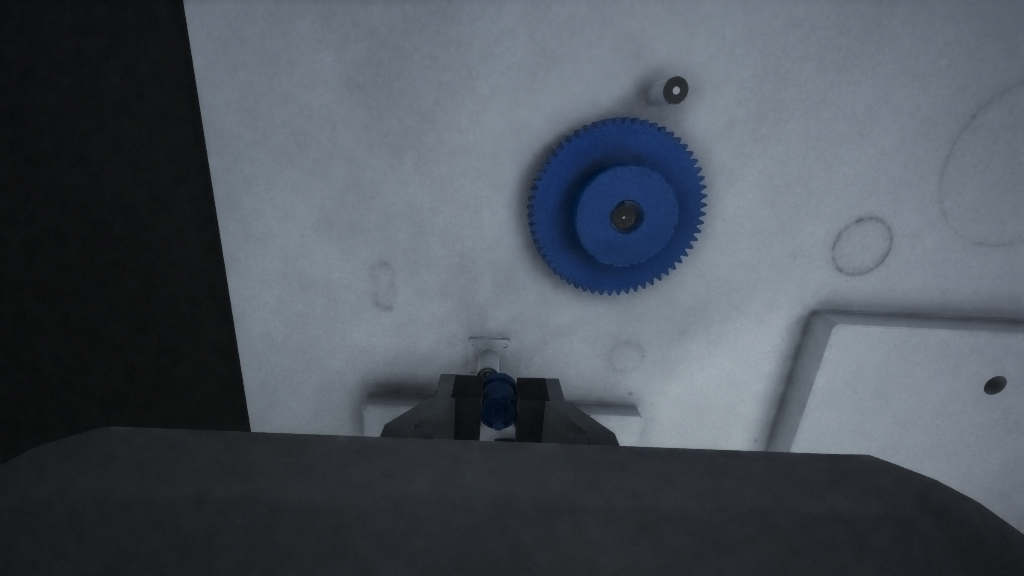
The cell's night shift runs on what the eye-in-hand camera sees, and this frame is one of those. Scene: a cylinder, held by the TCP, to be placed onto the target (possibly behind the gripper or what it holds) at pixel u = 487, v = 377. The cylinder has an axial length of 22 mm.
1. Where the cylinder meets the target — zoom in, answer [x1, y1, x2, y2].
[460, 350, 560, 450]
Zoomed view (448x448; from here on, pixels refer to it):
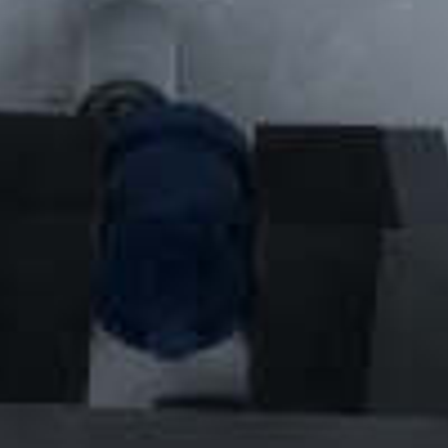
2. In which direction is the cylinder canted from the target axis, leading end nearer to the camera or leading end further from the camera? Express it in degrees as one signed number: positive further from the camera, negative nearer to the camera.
1.2
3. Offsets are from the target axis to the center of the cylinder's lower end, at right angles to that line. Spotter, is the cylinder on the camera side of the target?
No
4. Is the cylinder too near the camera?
No
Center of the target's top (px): x=125, y=124
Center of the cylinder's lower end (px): x=171, y=176
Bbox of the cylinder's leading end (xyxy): [83, 98, 258, 250]
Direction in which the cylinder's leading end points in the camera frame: [-0.03, -0.31, 0.95]
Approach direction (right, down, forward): [-0.03, -0.33, 0.94]
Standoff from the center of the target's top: 4.8 mm
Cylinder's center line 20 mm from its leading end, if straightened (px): x=171, y=328
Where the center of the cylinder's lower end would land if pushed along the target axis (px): x=171, y=144
